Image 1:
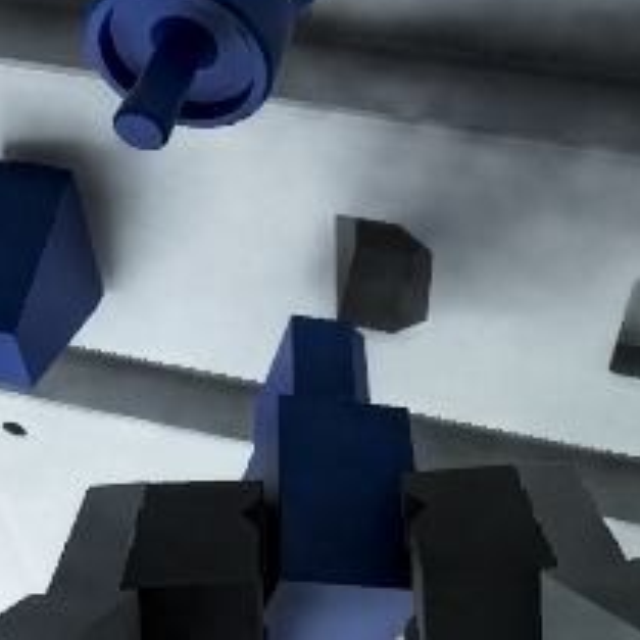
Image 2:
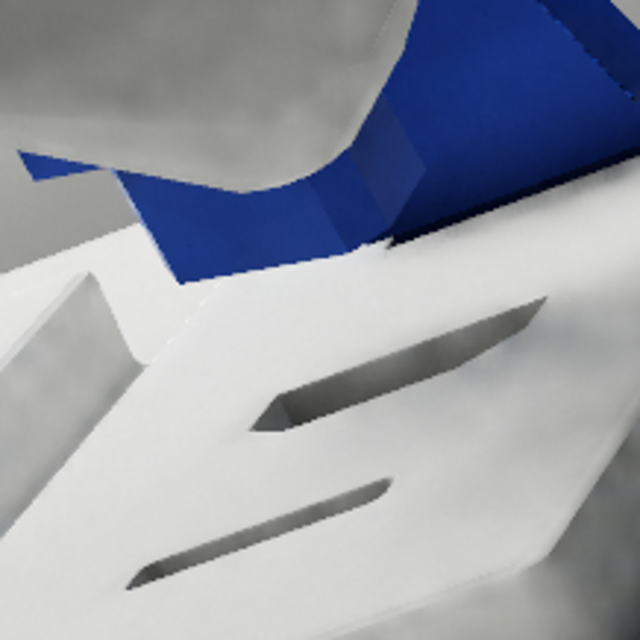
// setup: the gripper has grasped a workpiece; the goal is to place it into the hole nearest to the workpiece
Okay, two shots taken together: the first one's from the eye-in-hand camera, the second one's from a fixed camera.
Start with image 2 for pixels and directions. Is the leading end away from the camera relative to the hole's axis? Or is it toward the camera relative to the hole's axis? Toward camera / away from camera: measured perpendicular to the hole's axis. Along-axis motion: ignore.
Away

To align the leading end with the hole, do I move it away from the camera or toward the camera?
Toward

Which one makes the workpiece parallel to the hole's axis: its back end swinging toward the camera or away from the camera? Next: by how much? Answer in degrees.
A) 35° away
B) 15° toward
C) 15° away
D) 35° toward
C

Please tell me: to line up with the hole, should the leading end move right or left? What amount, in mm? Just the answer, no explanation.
Right, 2 mm

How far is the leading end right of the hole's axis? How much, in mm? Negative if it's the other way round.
-2

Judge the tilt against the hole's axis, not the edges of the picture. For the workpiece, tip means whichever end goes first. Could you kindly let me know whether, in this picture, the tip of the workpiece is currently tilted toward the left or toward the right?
The tip is tilted toward the right.
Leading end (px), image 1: [310, 367]
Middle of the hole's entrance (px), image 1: [378, 278]
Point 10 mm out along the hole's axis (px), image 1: [361, 359]
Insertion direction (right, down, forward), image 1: [0.23, -0.63, 0.74]
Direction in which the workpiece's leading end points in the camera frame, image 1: [-0.04, -0.63, 0.78]
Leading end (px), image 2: [289, 229]
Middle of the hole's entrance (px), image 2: [395, 367]
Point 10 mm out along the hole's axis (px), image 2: [327, 218]
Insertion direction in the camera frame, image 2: [0.40, 0.90, 0.16]
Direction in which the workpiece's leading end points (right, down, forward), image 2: [0.42, 0.81, 0.41]
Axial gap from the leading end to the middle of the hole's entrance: 9 mm
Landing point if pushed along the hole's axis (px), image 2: [350, 363]
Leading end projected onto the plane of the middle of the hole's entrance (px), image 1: [328, 296]

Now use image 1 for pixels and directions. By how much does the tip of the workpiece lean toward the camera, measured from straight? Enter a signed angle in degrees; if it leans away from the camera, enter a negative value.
-4°

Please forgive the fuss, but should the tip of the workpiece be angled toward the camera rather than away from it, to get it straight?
Yes
